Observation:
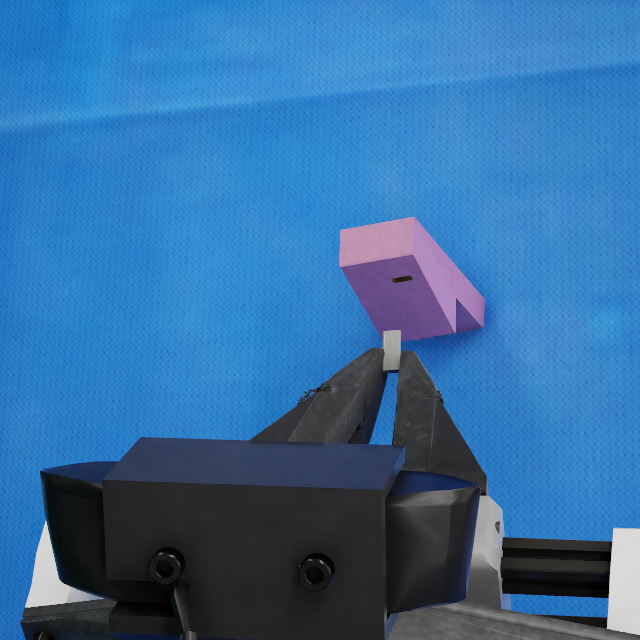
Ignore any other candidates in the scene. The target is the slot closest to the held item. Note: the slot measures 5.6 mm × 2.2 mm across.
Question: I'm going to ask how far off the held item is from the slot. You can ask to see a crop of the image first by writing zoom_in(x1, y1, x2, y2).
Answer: zoom_in(310, 220, 470, 380)
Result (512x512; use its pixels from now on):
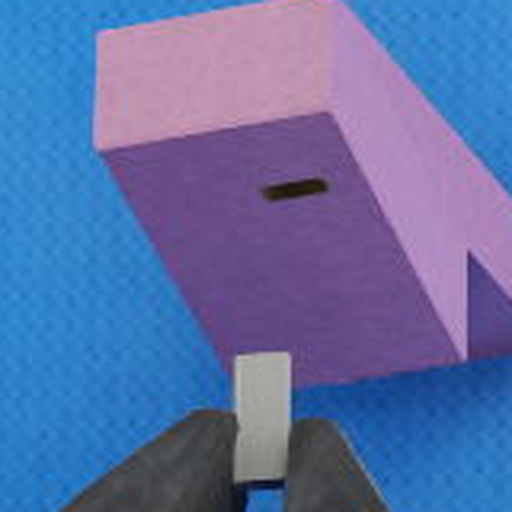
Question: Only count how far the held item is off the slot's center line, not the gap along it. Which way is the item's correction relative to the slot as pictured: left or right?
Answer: Right
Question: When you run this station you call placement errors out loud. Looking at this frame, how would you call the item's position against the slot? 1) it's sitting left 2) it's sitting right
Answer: 1
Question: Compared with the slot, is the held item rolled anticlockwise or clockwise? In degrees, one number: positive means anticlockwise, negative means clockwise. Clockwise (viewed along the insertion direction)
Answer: -11
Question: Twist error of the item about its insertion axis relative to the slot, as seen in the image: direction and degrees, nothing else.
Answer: clockwise 11°
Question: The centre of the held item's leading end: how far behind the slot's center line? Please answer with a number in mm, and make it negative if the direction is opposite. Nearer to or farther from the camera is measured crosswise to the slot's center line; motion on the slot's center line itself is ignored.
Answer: -4.0
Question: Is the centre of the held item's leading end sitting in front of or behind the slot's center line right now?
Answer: In front
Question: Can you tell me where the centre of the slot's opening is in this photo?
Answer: x=294, y=189
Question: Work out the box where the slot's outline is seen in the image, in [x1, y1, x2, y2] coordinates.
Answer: [263, 178, 326, 200]
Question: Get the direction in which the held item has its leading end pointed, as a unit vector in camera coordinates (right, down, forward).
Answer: [0.02, -0.82, 0.57]
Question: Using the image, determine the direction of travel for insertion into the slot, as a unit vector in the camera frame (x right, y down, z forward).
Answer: [0.04, -0.82, 0.57]
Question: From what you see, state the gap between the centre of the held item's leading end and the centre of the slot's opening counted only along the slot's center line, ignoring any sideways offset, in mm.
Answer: 20.8 mm
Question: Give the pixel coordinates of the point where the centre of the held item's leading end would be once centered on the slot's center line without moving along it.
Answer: x=290, y=385
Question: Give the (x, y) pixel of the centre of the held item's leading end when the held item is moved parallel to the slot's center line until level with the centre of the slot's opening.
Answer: x=266, y=162
